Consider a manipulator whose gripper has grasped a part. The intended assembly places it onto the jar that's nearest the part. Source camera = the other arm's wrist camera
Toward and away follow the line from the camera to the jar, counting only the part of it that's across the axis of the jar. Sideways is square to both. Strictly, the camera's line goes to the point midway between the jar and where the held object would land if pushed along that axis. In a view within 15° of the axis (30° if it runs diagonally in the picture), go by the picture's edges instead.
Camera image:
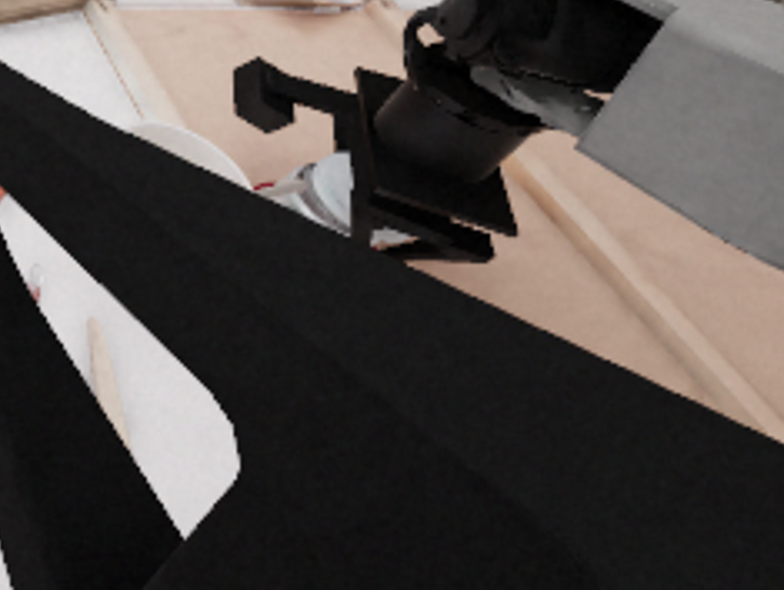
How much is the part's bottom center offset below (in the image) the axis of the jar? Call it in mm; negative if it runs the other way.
+7.0
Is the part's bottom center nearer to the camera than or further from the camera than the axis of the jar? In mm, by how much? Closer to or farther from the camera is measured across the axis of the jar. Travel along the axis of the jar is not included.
Can't tell exactly from this view: somewhere between 6.0 mm nearer and 9.0 mm further. I'd look again from closer, or from another side.
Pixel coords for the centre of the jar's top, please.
(344, 196)
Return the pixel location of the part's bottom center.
(362, 198)
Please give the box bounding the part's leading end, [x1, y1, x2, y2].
[311, 158, 415, 242]
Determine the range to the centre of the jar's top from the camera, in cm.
82.5 cm
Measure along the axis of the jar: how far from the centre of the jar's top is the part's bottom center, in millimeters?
Can't tell exactly at this size: roughly 0 to 75 mm. A closer look would settle it.
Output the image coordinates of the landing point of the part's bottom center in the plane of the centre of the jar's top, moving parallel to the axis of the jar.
(358, 202)
